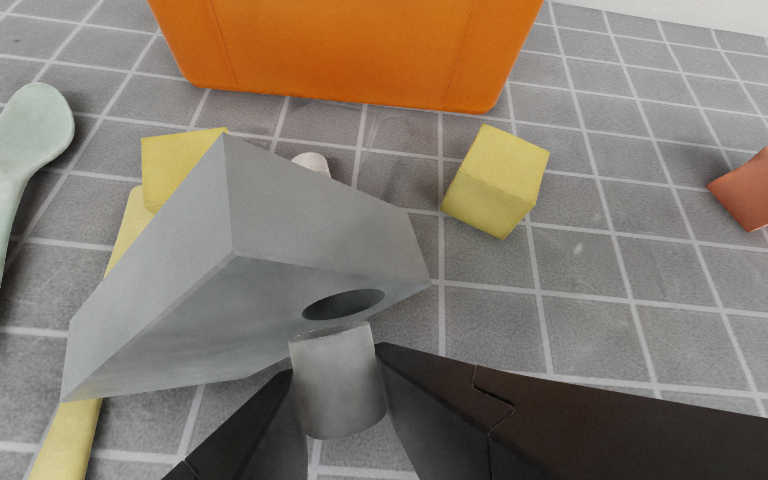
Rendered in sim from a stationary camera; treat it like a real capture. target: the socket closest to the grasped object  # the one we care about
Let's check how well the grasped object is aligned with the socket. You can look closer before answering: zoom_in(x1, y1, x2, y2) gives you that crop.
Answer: zoom_in(180, 200, 420, 440)
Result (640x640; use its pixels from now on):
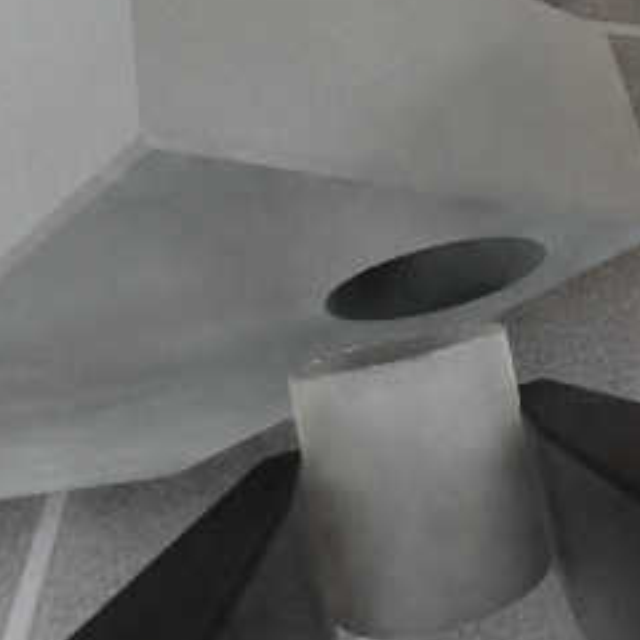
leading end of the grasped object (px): [398, 348]
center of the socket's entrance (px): [438, 281]
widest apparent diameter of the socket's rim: 229 px
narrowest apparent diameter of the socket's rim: 63 px
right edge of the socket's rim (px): [546, 255]
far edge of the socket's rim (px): [441, 310]
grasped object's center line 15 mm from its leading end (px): [429, 518]
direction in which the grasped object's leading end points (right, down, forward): [-0.20, -0.97, 0.11]
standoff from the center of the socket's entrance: 5.1 mm
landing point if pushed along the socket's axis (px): [387, 293]
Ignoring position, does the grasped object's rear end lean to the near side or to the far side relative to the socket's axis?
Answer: far side
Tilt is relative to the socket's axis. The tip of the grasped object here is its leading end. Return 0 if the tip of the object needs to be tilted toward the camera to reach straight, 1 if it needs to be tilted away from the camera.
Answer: 1
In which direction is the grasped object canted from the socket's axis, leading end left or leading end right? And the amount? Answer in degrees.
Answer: 1° right
